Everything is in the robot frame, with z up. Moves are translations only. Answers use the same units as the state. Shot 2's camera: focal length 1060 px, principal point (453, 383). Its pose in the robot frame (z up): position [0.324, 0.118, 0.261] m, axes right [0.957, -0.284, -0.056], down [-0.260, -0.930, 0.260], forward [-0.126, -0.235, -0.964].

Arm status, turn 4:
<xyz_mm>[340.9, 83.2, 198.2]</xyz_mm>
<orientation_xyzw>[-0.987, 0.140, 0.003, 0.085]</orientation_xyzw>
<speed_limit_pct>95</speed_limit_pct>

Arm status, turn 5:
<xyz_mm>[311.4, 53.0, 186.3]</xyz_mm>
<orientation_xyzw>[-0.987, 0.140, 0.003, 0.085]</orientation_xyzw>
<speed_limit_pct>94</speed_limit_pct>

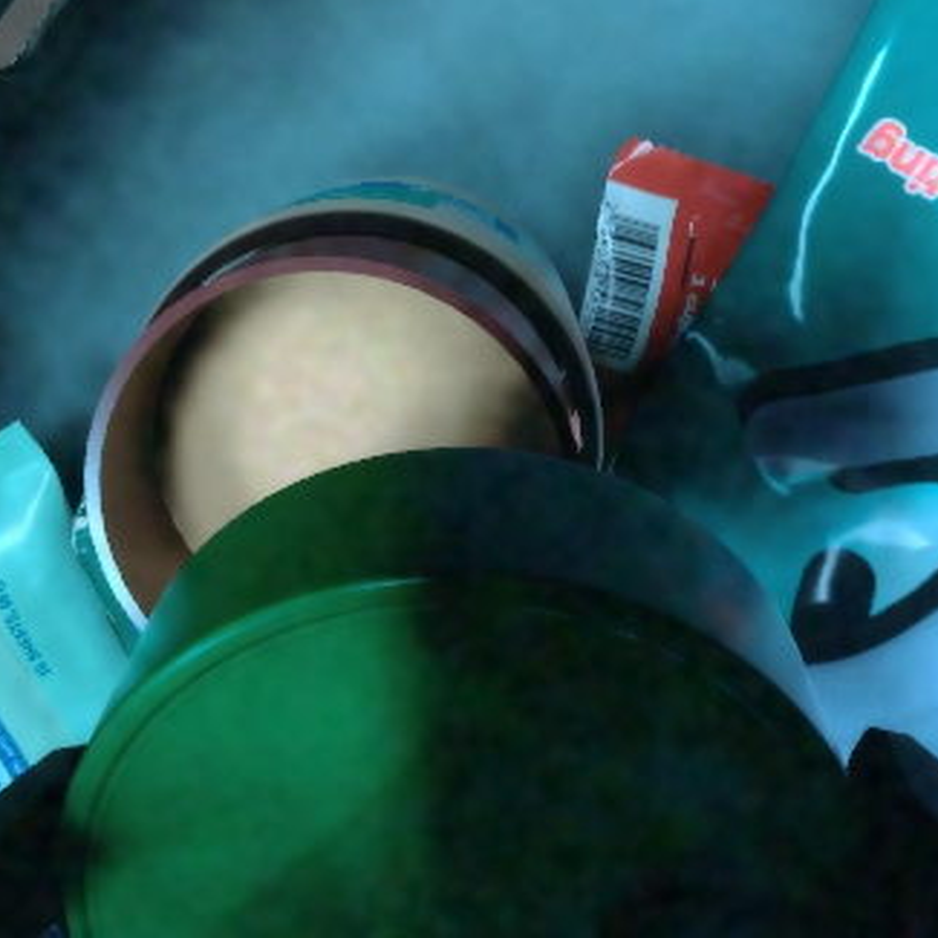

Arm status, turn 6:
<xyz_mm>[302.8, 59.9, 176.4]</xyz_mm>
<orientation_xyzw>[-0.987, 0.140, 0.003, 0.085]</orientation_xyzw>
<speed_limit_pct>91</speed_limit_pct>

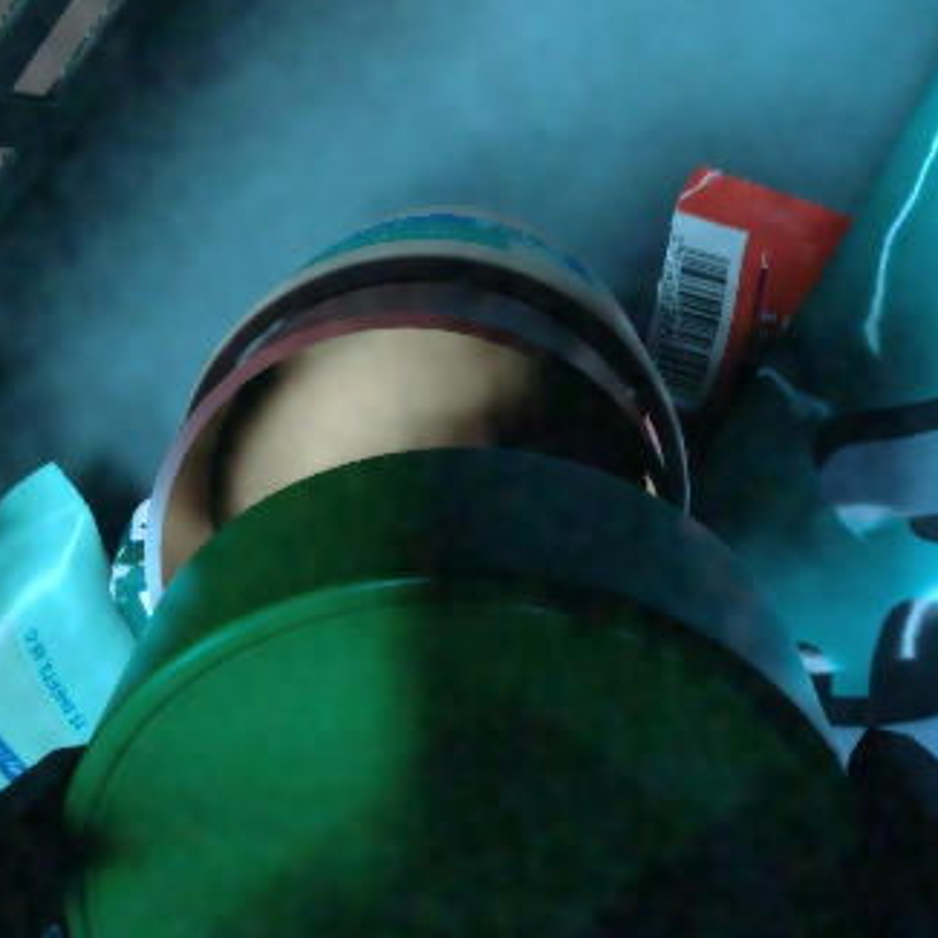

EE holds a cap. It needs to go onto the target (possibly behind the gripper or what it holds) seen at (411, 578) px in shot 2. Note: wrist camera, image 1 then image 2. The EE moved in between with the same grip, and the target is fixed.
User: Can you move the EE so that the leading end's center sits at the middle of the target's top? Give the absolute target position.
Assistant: [300.0, 73.5, 162.3]

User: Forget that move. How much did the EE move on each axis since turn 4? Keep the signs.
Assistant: [-38.1, -23.3, -21.8]

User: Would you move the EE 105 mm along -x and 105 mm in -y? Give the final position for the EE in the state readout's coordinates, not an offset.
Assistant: [197.8, -45.1, 176.4]
